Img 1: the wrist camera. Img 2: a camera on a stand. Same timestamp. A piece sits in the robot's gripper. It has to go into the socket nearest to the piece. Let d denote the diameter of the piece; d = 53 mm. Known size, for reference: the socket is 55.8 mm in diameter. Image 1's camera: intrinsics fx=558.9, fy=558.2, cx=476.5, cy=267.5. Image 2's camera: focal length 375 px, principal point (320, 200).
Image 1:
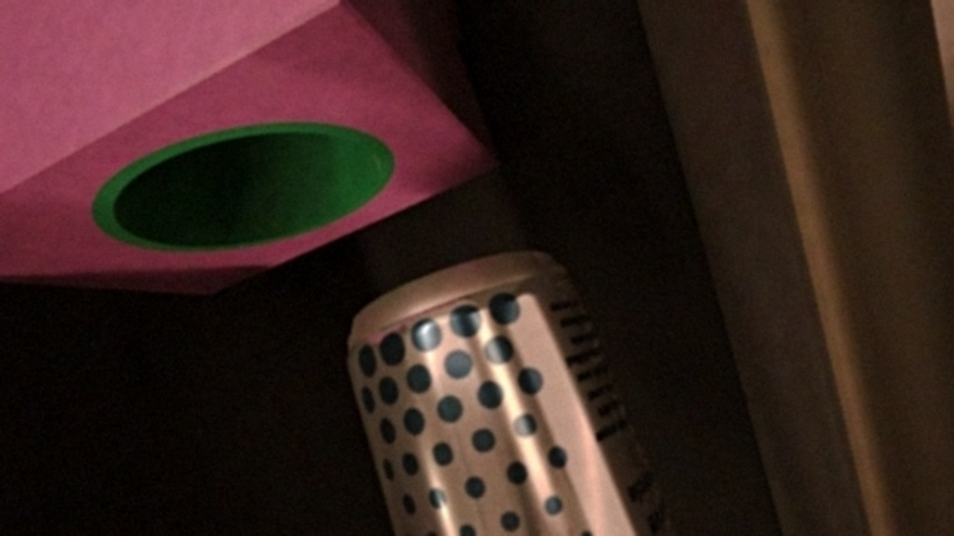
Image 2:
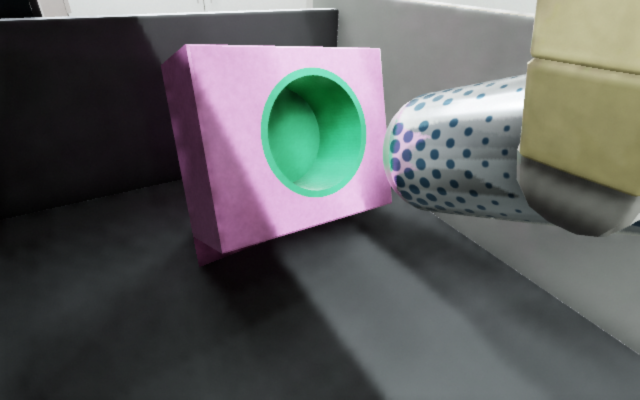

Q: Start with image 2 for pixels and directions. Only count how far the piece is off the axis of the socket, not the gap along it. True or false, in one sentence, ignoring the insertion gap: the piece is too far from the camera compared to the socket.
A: True, it is too far from the camera.
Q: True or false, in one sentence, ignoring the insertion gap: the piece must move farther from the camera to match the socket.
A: False, it must not move farther from the camera.
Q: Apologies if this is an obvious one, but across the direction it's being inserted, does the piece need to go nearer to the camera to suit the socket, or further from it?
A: nearer
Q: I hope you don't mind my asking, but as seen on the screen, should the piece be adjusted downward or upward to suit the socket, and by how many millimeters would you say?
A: Upward, 11.1 mm
